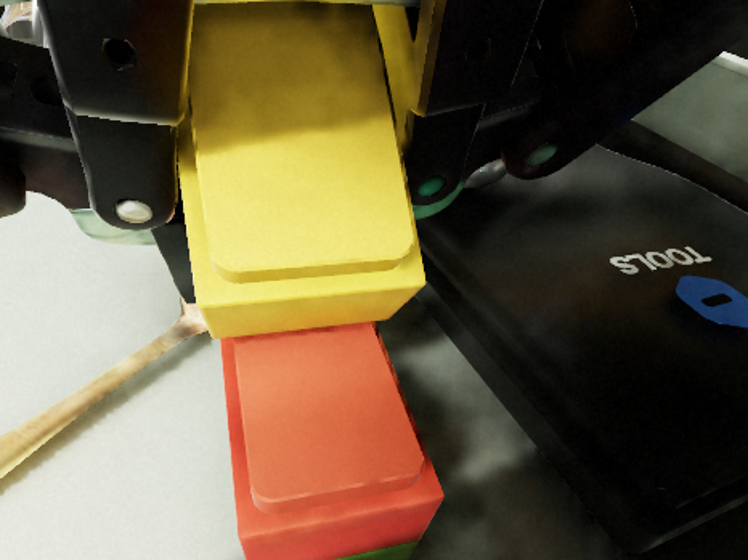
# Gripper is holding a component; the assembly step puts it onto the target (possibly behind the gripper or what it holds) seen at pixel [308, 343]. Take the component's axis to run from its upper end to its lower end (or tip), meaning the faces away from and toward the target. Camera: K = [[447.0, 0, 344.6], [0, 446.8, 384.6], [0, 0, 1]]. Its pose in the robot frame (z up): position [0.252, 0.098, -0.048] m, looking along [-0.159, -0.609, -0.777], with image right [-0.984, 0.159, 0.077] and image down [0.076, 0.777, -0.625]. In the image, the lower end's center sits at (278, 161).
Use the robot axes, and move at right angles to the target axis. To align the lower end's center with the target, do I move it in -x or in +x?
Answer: -x
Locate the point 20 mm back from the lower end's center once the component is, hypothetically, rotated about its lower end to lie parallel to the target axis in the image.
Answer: (272, 25)
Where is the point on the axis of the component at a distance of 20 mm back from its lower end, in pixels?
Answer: (285, 74)
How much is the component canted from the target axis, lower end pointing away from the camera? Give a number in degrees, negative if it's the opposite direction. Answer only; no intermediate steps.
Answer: +32
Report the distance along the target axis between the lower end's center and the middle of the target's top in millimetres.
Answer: 20.1 mm
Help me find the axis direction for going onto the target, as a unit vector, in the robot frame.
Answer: [0.00, 0.00, -1.00]
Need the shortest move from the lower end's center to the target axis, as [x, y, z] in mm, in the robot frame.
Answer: [-2.9, 27.1, 0.0]
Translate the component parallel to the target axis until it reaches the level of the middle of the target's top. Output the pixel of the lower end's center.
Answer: (281, 254)
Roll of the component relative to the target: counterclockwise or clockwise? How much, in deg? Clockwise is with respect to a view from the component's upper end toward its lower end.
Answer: 0°
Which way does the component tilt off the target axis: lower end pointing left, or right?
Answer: Left
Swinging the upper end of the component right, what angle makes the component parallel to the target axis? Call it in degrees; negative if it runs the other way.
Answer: -5
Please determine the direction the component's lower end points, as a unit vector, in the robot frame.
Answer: [0.05, -0.53, -0.85]
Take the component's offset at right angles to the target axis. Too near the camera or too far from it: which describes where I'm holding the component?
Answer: Too far from it.
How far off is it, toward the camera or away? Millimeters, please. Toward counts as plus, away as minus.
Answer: -26.8 mm
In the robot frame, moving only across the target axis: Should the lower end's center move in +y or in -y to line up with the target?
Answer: +y
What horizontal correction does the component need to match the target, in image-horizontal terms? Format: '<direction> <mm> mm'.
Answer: right 5.0 mm
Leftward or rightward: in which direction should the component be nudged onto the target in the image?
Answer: Rightward
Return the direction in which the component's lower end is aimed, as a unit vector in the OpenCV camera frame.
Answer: [-0.20, 0.12, 0.97]
